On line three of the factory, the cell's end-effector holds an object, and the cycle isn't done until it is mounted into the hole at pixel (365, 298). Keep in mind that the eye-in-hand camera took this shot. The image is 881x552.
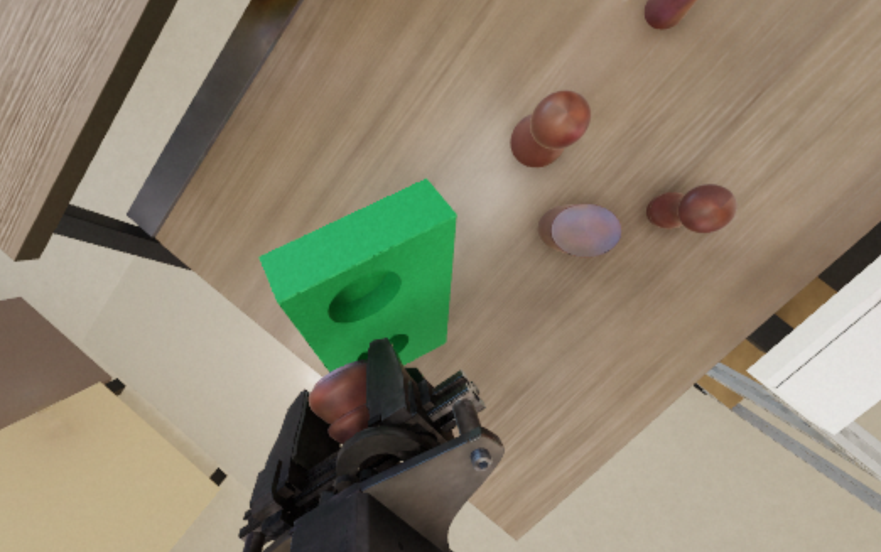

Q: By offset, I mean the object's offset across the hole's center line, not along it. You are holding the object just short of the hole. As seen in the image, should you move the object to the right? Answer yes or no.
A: Yes

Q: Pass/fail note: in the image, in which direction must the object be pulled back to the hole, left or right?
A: Right

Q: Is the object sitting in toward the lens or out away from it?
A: out

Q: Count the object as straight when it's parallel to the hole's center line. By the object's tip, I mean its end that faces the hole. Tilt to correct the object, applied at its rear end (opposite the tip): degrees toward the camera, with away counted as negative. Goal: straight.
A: 4.2°

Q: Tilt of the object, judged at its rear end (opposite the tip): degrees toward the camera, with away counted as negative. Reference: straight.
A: -4.2°
